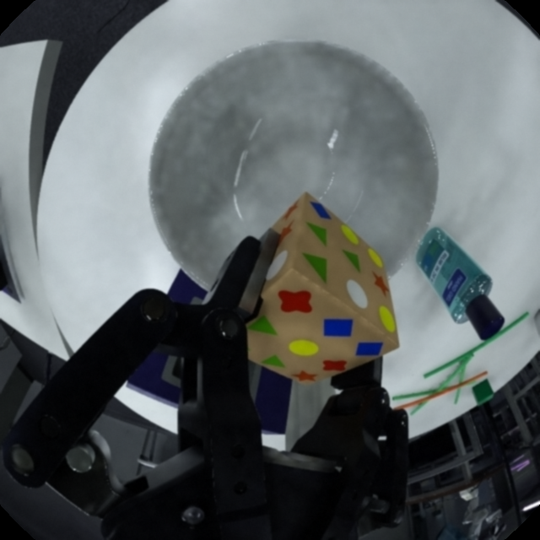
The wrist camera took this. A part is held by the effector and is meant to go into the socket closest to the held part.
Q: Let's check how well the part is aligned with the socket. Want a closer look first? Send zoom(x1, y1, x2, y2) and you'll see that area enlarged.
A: zoom(110, 170, 410, 470)
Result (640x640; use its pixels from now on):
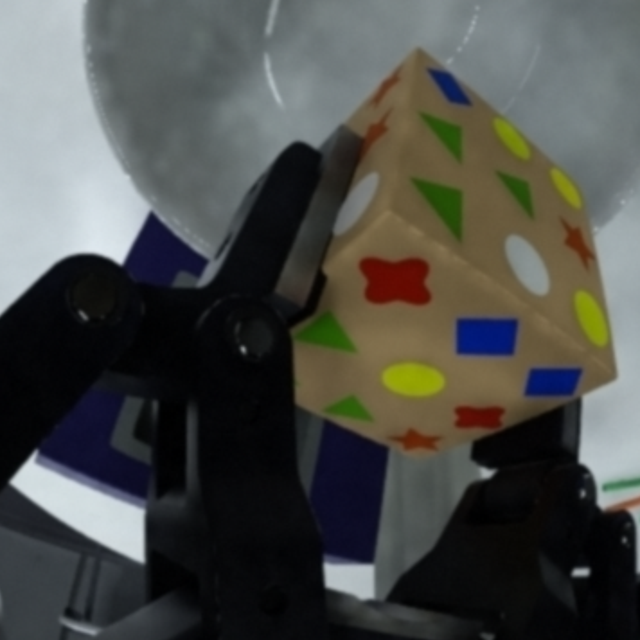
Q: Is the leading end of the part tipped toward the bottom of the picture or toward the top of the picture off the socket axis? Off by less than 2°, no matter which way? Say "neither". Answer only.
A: down
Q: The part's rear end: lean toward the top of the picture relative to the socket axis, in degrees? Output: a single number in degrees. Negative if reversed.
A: 3
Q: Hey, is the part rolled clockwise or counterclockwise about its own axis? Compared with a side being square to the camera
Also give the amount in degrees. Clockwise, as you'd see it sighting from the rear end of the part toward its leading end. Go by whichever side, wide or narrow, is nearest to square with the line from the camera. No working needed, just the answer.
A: counterclockwise, 32°
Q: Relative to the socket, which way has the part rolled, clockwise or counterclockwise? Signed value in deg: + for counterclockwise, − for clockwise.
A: -4
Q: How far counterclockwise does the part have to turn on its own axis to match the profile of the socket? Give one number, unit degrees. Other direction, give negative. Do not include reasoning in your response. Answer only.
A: 4
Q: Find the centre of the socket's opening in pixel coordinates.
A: (237, 392)
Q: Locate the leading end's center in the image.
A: (346, 322)
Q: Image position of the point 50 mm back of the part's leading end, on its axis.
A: (500, 204)
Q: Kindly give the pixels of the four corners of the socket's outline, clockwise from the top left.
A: (187, 287), (323, 352), (294, 498), (130, 437)
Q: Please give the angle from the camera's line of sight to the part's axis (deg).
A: 45°
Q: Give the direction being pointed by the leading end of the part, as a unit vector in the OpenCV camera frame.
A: [-0.56, 0.55, 0.62]
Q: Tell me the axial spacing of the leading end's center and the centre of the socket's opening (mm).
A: 66.2 mm
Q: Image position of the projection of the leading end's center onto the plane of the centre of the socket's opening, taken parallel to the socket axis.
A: (238, 393)
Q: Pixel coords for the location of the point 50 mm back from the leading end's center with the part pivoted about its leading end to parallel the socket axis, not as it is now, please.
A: (498, 213)
